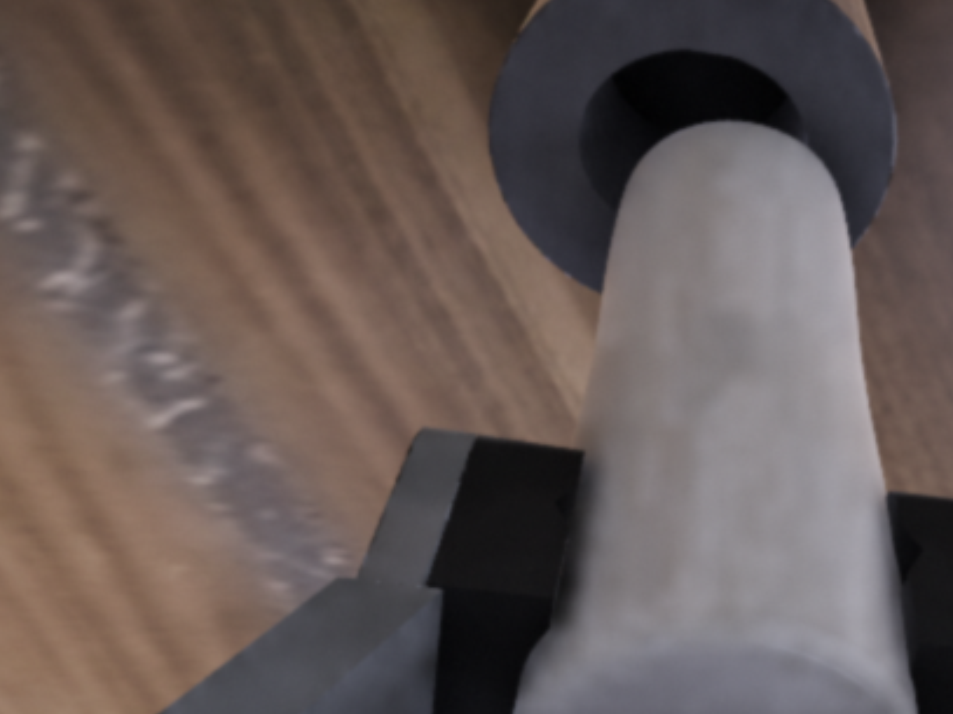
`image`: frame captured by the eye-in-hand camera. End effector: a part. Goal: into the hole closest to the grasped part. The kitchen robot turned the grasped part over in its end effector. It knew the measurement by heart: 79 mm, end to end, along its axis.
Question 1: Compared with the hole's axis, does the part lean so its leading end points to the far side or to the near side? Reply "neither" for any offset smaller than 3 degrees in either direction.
neither
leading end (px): [732, 206]
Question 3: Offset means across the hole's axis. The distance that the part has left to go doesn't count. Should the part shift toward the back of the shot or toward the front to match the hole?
Toward the front
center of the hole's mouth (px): [693, 147]
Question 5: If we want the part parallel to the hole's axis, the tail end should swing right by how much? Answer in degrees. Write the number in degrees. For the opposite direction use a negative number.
0
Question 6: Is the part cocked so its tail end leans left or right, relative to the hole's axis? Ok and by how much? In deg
0 degrees
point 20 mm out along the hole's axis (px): [685, 221]
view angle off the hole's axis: 27 degrees
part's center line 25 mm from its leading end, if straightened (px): [729, 311]
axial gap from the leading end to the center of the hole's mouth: 1.6 mm
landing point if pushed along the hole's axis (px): [733, 200]
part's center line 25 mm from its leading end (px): [729, 315]
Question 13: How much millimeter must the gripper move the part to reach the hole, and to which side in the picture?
6.2 mm to the left
